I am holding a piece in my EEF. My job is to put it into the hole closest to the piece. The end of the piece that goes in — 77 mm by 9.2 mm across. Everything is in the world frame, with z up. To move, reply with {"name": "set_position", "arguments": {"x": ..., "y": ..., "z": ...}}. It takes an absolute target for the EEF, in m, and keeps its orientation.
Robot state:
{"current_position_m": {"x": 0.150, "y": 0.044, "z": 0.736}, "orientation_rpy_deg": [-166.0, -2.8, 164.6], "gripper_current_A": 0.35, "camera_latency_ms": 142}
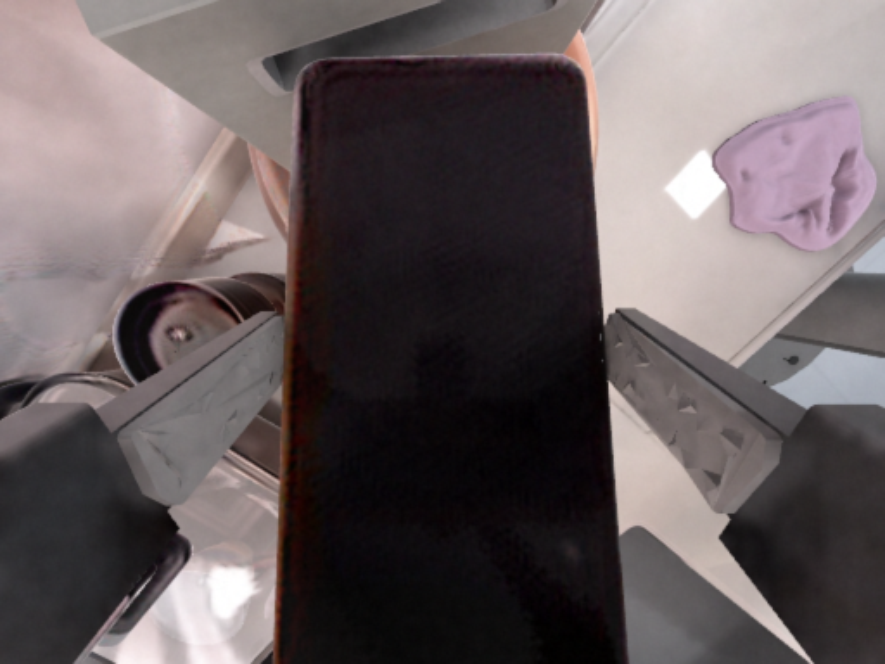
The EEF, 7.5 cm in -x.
{"name": "set_position", "arguments": {"x": 0.075, "y": 0.044, "z": 0.736}}
